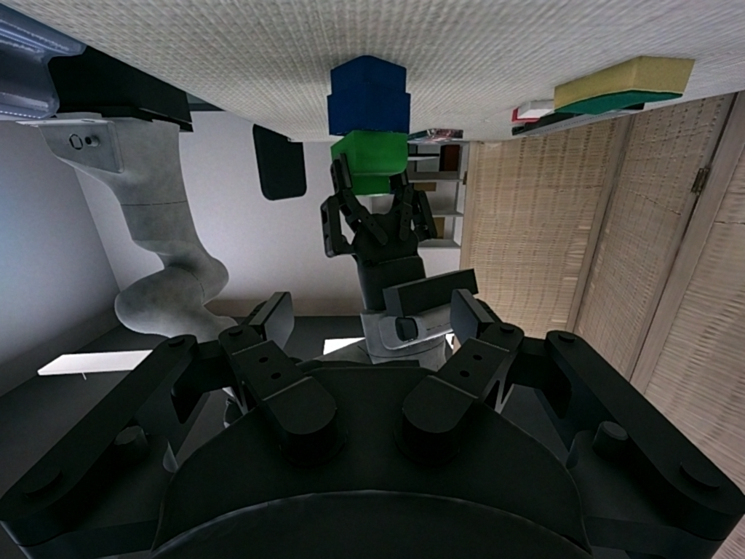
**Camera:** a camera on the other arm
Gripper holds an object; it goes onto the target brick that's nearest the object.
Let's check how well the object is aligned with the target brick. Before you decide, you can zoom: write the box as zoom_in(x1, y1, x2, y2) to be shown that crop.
zoom_in(260, 90, 410, 240)
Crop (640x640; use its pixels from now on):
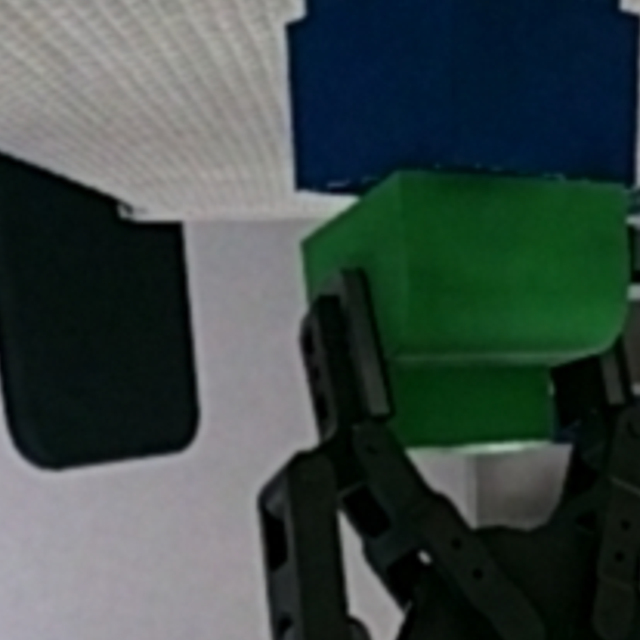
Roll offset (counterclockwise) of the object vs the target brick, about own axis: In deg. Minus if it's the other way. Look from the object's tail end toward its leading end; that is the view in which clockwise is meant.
12.9
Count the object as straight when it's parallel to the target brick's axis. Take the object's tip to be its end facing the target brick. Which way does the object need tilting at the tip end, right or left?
Right
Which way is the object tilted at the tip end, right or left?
Left
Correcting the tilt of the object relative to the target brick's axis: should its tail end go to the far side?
yes
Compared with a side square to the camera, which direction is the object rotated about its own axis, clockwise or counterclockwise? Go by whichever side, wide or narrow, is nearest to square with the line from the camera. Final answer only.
clockwise
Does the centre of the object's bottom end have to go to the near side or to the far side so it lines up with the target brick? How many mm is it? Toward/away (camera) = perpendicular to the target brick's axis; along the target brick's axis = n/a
Can't tell exactly from this view: probably between 13.0 mm to the near side and 13.0 mm to the far side. I'd look again from closer, or from another side.
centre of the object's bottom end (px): x=456, y=213
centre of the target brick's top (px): x=464, y=188
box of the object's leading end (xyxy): [299, 169, 626, 247]
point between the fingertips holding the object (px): x=457, y=288
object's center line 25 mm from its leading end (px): x=465, y=317
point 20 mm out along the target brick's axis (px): x=465, y=274
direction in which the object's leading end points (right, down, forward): [-0.09, -0.97, -0.23]
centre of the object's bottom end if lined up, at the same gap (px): x=464, y=214
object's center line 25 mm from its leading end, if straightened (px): x=457, y=319
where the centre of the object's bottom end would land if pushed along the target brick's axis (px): x=455, y=188
